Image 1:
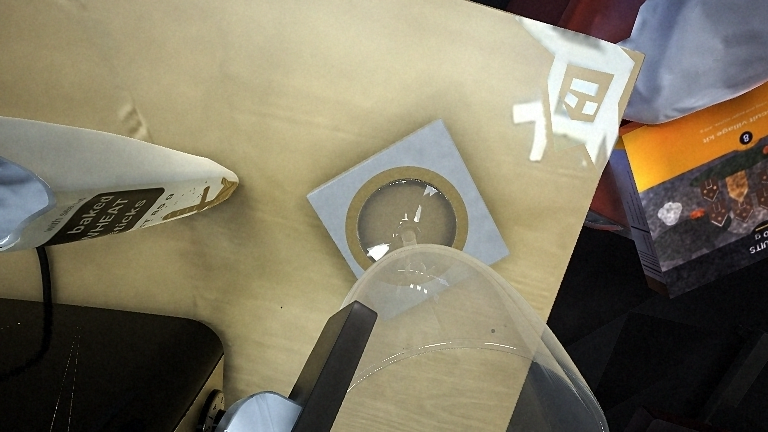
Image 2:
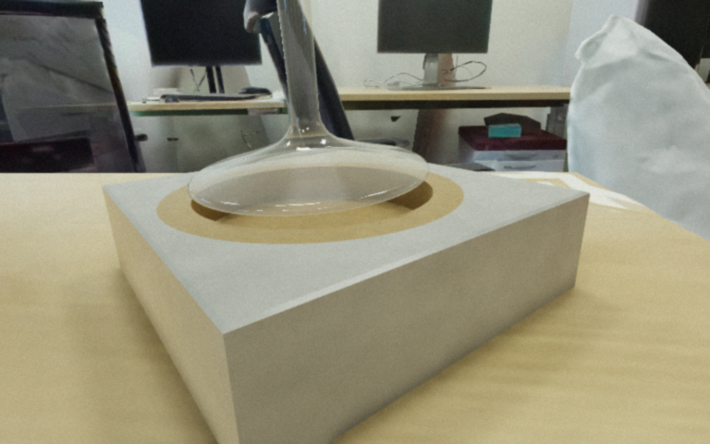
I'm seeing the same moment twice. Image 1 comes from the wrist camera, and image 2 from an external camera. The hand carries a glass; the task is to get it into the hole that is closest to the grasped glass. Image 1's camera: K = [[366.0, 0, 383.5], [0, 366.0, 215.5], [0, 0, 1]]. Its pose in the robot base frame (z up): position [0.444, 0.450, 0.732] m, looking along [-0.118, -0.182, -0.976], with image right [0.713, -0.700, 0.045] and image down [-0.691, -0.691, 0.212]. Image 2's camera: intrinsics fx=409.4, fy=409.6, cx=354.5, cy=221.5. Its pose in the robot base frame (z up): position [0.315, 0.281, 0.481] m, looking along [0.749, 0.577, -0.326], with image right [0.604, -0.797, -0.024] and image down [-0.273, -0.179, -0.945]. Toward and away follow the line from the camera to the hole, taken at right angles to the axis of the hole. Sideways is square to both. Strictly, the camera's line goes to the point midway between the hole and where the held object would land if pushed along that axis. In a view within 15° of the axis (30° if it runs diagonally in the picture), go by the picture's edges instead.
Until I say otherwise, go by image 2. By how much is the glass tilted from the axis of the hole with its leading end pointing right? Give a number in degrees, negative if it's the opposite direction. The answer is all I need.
2.2
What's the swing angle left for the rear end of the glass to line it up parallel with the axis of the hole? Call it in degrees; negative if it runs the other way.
-2.2
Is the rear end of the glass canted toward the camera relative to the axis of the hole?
yes
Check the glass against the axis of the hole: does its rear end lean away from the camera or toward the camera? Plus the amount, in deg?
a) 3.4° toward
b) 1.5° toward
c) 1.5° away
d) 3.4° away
a
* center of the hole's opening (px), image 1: [407, 228]
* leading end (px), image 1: [406, 228]
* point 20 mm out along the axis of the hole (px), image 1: [410, 234]
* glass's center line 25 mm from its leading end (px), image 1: [409, 239]
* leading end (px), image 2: [311, 173]
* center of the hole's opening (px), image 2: [314, 189]
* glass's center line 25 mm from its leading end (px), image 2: [303, 98]
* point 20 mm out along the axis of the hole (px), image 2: [311, 130]
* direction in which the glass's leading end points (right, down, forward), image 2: [0.06, 0.92, 0.39]
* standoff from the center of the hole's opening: 5.4 mm
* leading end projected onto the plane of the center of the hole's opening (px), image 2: [312, 188]
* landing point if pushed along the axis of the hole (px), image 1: [406, 227]
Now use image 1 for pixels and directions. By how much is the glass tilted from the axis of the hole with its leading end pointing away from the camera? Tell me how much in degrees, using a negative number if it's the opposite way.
-2.1
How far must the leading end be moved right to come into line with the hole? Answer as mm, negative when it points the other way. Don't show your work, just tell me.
0.4
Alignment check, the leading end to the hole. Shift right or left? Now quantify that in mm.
right, 0.4 mm
